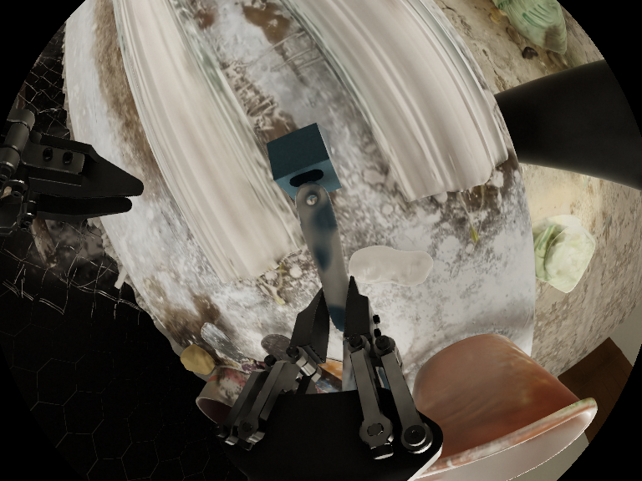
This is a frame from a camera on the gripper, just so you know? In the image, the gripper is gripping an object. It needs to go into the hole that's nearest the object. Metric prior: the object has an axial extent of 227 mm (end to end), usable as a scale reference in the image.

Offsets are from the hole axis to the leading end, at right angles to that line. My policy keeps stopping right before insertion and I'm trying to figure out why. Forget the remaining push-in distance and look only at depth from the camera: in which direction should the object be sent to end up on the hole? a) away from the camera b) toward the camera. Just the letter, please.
b
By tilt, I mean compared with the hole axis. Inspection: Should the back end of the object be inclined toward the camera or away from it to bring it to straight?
The back end should be inclined 4.2° toward the camera.
